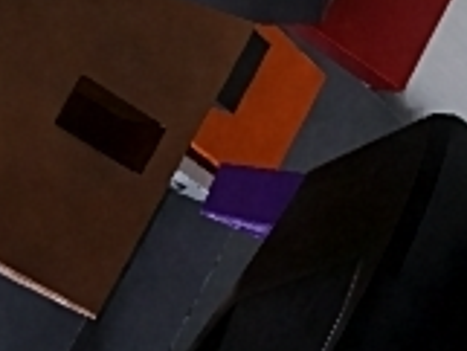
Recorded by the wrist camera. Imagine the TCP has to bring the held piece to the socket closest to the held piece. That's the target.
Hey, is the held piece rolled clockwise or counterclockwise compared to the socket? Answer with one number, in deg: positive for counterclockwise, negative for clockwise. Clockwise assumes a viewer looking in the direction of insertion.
7

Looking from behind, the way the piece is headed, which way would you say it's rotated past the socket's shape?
Counterclockwise.

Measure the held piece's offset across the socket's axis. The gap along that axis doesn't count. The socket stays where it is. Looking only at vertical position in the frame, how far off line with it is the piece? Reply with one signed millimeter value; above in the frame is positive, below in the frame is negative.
-5.5 mm

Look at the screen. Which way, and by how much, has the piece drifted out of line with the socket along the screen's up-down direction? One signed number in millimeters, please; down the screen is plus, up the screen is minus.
+5.5 mm

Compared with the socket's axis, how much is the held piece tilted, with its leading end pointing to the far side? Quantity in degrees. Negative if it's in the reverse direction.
7

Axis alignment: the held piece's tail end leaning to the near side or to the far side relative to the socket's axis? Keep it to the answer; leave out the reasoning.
Near side

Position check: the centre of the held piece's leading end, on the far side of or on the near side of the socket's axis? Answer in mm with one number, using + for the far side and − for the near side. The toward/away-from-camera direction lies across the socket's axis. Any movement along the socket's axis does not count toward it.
12.2

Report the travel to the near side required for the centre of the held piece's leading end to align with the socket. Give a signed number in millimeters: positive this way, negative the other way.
12.2
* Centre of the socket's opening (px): (111, 125)
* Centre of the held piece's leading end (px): (256, 207)
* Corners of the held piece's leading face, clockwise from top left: (219, 161), (311, 202), (291, 251), (198, 212)
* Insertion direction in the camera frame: [-0.49, -0.09, 0.87]
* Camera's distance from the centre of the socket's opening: 18.3 cm
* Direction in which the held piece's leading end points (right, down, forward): [-0.39, -0.04, 0.92]
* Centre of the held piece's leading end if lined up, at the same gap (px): (169, 136)
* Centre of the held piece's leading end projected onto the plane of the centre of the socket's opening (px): (193, 191)
